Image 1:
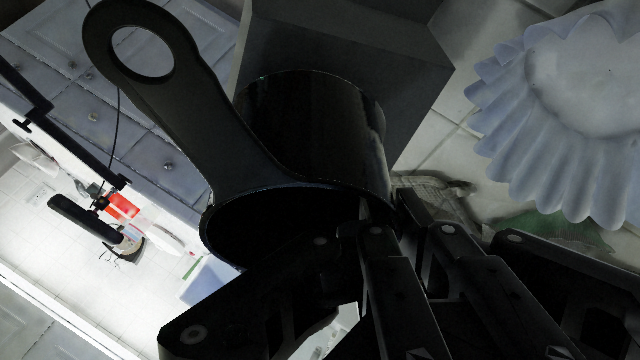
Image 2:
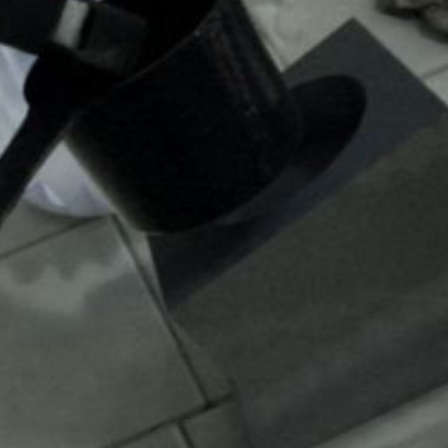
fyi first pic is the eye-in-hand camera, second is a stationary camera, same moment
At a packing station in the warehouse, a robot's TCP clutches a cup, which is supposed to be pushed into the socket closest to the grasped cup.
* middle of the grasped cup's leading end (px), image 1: (302, 126)
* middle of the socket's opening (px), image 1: (319, 138)
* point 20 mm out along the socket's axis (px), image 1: (324, 164)
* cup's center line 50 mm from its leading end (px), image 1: (301, 217)
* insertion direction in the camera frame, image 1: [-0.13, -0.73, 0.68]
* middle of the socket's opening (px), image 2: (274, 148)
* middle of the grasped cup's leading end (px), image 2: (210, 168)
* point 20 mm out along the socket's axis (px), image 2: (241, 110)
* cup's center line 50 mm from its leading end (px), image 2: (139, 56)
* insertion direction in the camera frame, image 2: [0.68, 0.66, 0.32]
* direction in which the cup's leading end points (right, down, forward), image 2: [0.56, 0.72, 0.42]
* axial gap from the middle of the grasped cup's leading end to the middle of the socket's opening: 17.5 mm
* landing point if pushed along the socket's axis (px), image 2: (240, 202)
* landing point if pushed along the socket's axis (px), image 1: (299, 104)
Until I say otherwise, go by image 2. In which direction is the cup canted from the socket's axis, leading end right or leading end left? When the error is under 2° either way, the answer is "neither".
left
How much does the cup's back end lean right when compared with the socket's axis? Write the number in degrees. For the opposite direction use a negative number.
8
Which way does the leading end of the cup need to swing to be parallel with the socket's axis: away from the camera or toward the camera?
toward
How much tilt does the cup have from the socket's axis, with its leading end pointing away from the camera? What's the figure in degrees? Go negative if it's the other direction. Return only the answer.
5
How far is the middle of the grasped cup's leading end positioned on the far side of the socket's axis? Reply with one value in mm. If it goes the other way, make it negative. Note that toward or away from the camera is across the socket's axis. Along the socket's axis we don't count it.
-15.9
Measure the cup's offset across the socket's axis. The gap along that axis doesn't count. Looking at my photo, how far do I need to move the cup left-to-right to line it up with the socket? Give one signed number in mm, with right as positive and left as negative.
+21.1 mm
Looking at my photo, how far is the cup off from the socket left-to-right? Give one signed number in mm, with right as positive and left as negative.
-21.1 mm
